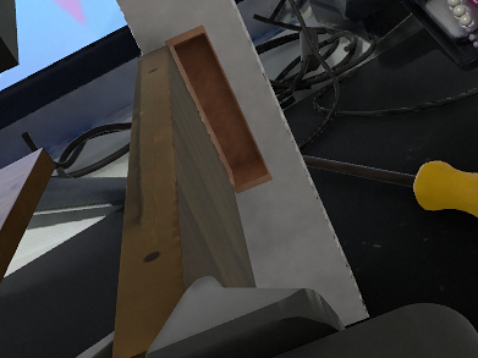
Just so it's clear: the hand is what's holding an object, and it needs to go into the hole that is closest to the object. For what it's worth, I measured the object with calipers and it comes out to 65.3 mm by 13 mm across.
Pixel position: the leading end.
(186, 125)

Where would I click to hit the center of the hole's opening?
(220, 112)

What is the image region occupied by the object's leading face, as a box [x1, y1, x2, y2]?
[136, 44, 234, 202]

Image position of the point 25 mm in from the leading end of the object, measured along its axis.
(188, 146)

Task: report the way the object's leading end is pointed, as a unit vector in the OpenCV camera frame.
[-0.01, -0.28, 0.96]

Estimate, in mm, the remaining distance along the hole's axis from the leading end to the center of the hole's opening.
10 mm

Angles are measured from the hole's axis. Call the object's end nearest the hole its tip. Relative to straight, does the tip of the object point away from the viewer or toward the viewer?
away

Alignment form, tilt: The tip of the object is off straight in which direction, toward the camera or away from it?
The tip is off straight by 6° away from the camera.

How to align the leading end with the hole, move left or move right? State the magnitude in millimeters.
14 mm right

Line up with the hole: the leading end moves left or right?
Right

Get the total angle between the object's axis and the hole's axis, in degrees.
6
